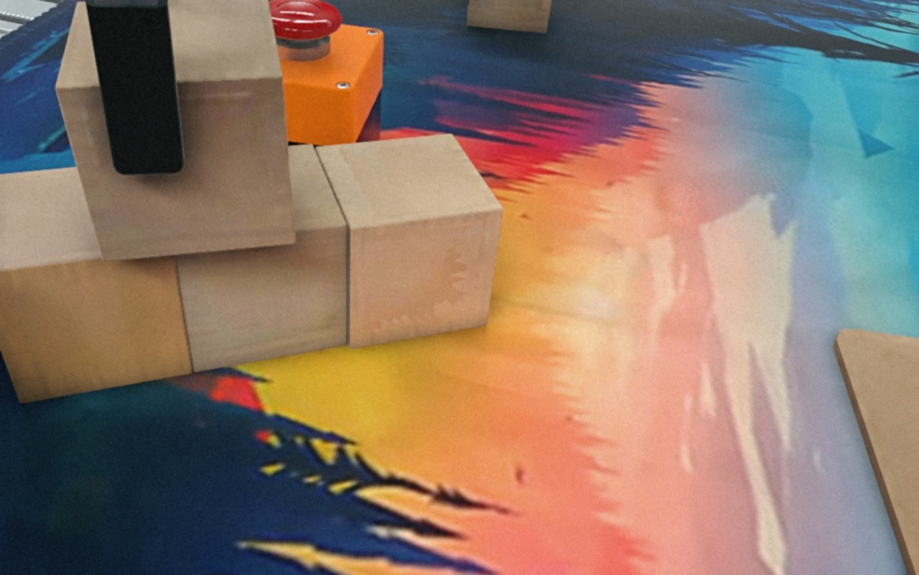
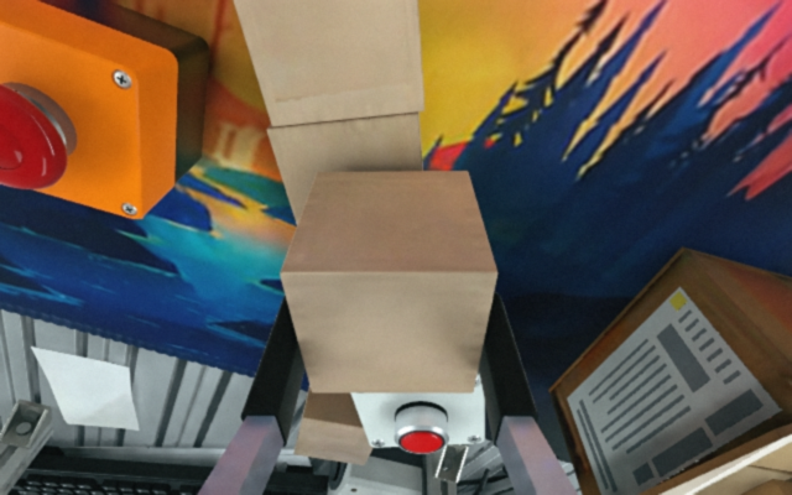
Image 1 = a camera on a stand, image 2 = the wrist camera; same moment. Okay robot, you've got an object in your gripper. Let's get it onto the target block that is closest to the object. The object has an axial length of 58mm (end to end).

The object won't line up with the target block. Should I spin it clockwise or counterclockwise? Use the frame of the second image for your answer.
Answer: Spin it 5.7° counterclockwise.

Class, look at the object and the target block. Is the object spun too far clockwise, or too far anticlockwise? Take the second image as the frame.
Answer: clockwise

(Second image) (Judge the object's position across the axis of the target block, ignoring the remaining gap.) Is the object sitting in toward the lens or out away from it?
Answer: out

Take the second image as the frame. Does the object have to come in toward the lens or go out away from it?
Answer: in

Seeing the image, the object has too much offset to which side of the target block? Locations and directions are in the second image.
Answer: The right

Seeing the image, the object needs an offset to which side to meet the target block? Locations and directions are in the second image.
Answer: The left
